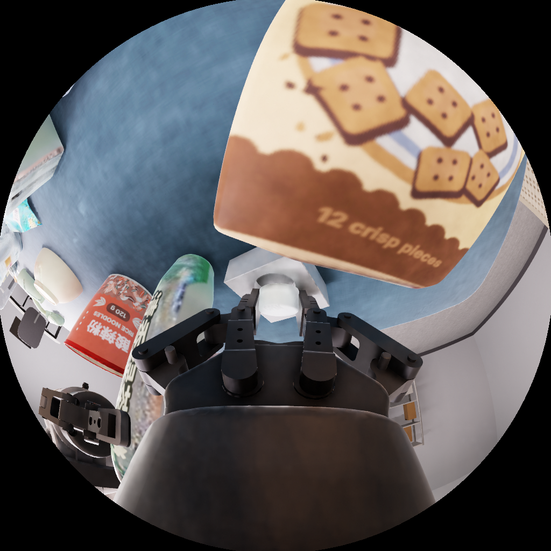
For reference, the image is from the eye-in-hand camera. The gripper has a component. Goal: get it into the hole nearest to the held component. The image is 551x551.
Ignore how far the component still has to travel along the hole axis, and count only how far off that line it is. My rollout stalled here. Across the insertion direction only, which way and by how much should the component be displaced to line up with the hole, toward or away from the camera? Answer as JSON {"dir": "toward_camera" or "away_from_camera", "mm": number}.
{"dir": "away_from_camera", "mm": 3}
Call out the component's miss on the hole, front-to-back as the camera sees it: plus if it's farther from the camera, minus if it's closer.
-3 mm
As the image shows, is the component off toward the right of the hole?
Yes
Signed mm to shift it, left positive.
3 mm
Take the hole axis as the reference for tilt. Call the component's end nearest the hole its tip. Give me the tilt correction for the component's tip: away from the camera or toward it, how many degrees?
Away from the camera, 16°
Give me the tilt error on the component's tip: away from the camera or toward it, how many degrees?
Toward the camera, 16°
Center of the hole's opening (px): (274, 287)
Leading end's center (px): (279, 291)
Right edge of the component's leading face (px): (298, 291)
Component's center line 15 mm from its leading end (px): (278, 309)
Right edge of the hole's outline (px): (295, 287)
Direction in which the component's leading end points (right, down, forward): [0.03, -0.89, 0.45]
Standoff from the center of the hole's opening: 6 mm
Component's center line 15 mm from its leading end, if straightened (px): (278, 307)
